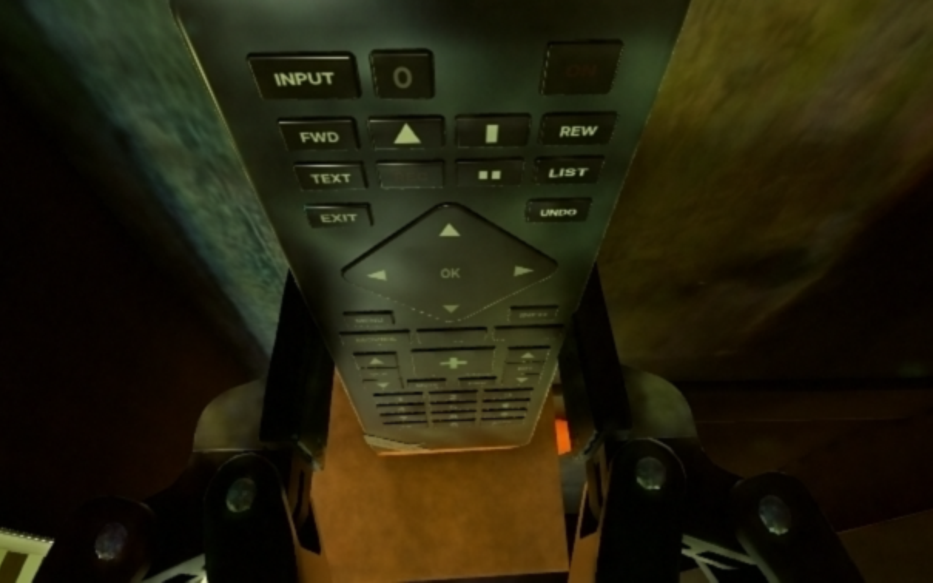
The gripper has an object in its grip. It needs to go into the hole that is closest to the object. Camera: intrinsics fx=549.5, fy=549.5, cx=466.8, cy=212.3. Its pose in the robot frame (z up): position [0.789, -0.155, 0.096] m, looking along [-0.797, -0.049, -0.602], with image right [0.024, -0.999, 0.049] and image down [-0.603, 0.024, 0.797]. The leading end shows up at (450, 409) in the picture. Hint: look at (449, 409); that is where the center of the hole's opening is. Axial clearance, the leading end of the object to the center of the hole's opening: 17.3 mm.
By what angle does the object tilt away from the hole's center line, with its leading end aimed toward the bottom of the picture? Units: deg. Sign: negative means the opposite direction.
17
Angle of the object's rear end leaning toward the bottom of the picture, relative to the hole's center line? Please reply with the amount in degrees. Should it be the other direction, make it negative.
-17
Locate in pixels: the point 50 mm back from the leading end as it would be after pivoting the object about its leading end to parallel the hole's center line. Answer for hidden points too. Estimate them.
(452, 407)
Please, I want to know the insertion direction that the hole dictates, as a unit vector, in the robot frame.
[-0.96, 0.00, -0.29]
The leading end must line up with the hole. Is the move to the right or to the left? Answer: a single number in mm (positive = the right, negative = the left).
-0.1
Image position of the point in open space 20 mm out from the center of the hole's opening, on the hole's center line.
(450, 408)
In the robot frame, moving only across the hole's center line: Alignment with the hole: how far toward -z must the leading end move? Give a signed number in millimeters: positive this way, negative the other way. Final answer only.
0.2
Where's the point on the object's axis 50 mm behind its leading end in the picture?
(448, 349)
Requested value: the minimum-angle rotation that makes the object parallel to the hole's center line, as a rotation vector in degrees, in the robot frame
[0, -17, -1]
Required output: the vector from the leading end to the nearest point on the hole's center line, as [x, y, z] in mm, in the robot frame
[0.1, 0.1, -0.2]
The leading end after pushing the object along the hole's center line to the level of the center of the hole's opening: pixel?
(450, 409)
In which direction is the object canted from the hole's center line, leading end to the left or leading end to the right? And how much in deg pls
right, 1 deg
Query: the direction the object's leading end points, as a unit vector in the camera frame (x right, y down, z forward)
[-0.01, 0.61, 0.79]
